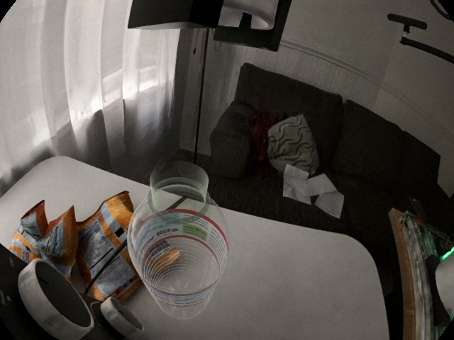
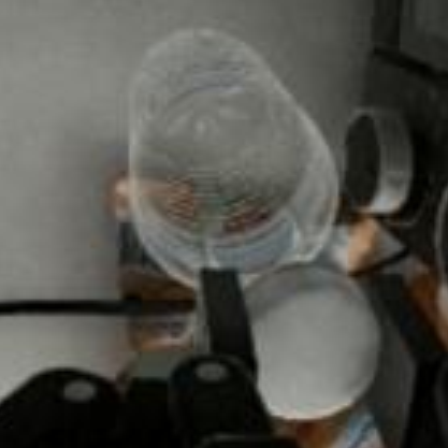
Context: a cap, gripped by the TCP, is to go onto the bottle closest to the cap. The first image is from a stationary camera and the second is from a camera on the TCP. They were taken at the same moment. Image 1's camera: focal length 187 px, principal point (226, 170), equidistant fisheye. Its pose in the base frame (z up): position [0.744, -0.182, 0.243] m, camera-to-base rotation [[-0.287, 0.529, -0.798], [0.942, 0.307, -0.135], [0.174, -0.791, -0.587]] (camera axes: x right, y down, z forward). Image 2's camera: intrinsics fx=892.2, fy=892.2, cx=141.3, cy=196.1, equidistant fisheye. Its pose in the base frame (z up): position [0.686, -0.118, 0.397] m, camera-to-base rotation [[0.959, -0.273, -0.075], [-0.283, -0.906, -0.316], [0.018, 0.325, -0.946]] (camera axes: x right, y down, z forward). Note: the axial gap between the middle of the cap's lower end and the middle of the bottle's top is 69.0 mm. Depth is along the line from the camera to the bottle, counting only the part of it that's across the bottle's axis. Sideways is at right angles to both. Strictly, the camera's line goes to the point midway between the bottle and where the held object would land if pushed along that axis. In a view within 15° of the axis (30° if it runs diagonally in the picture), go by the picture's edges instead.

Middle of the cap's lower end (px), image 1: (220, 17)
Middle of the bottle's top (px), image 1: (178, 196)
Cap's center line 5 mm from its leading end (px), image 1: (223, 1)
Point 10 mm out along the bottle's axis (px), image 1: (179, 179)
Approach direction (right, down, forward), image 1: [-0.17, 0.79, 0.59]
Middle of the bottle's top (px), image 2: (251, 237)
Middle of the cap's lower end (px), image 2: (300, 328)
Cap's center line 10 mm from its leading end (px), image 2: (309, 355)
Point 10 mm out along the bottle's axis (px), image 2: (256, 252)
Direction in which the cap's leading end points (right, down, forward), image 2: [0.00, -0.34, 0.94]
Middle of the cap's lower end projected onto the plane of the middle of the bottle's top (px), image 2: (251, 204)
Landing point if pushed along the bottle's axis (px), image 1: (194, 207)

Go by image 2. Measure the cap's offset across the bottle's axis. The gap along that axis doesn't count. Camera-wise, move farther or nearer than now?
Farther

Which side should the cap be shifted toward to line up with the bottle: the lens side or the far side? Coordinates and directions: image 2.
the far side
